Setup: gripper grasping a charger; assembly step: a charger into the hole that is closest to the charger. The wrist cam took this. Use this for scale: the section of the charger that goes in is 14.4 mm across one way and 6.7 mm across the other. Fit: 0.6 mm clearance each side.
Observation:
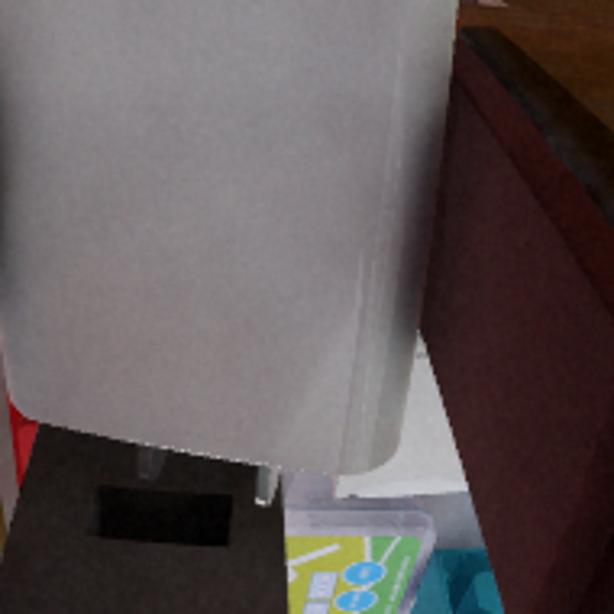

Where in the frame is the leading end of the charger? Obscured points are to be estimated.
(209, 485)
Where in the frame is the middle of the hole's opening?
(161, 516)
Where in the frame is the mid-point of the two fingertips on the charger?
(206, 159)
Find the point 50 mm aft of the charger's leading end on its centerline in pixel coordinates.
(212, 34)
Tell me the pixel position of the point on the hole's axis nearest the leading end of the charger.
(161, 497)
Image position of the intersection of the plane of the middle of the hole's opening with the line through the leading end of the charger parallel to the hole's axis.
(208, 504)
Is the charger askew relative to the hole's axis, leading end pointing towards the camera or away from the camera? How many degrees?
towards, 0.7 degrees
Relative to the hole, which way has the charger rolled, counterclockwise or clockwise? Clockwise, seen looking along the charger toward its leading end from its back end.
clockwise
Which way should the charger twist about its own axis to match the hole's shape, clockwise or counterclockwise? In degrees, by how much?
counterclockwise, 14.6 degrees
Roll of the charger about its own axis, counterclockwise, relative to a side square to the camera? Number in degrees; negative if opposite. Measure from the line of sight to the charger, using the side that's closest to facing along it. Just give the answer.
-16.1
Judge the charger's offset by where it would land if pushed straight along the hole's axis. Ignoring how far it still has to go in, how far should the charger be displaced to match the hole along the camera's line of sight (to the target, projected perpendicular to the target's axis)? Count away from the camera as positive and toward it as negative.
-2.2 mm
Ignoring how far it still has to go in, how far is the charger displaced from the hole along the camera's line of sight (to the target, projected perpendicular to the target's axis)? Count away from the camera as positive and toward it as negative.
+2.2 mm
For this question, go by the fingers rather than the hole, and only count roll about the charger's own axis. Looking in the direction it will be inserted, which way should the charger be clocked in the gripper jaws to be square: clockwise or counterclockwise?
Counterclockwise
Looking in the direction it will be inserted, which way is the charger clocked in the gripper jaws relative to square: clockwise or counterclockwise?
Clockwise
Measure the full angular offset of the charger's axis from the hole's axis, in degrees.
3.2 degrees
